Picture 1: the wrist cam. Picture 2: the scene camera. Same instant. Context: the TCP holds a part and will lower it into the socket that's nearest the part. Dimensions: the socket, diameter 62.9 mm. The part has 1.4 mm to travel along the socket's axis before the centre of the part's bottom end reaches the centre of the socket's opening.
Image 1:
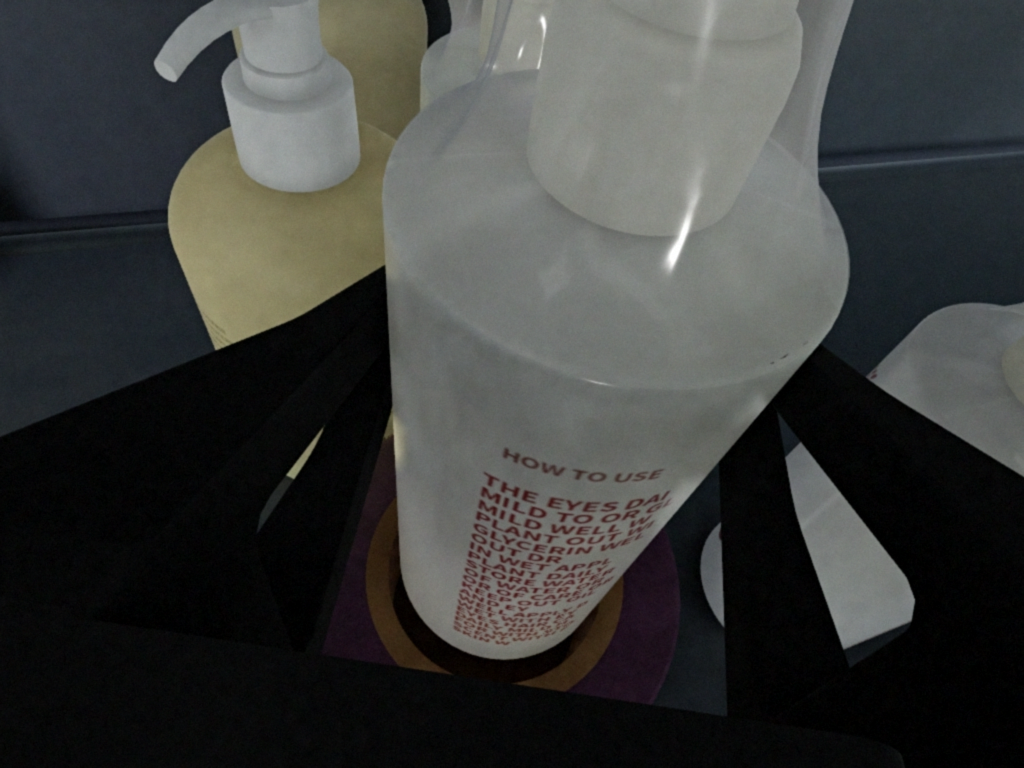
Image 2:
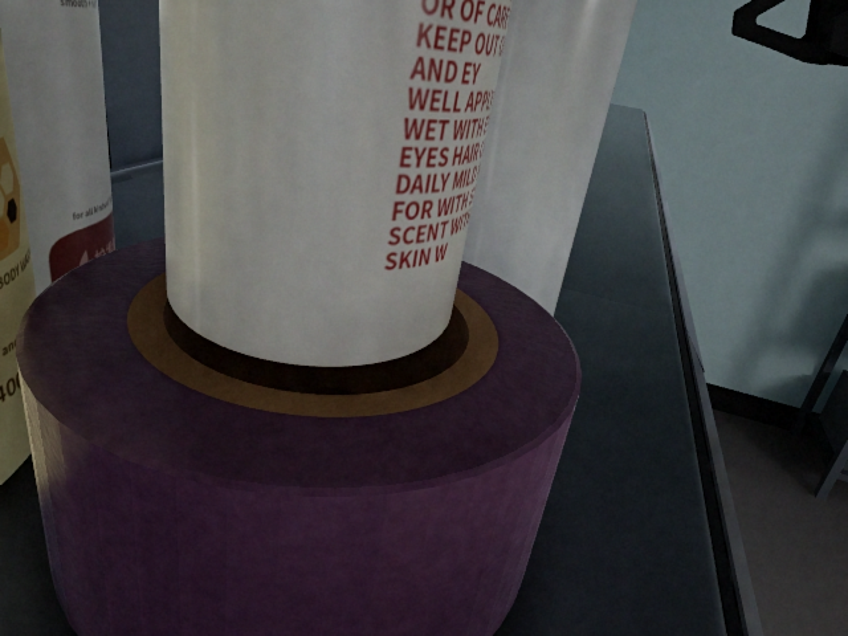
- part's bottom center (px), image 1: [501, 554]
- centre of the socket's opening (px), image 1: [497, 567]
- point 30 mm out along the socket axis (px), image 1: [509, 527]
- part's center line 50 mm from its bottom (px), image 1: [526, 479]
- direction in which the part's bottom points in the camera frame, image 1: [-0.13, 0.56, 0.82]
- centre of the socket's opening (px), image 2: [323, 311]
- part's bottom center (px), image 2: [314, 298]
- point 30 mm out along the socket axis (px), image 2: [335, 171]
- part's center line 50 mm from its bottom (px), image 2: [336, 49]
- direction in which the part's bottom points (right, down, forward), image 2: [-0.16, 0.89, 0.43]
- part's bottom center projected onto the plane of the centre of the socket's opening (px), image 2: [314, 304]
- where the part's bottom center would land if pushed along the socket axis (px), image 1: [501, 555]
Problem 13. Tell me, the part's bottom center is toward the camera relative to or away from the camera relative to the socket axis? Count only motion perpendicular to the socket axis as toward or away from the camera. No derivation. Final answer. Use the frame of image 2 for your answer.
away
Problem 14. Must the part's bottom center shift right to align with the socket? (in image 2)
yes
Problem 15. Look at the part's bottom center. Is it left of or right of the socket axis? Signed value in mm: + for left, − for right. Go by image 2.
2.0
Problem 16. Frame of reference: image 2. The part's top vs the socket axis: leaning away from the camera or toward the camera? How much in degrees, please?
0°
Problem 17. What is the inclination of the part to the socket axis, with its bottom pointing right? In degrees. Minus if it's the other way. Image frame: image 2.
-1
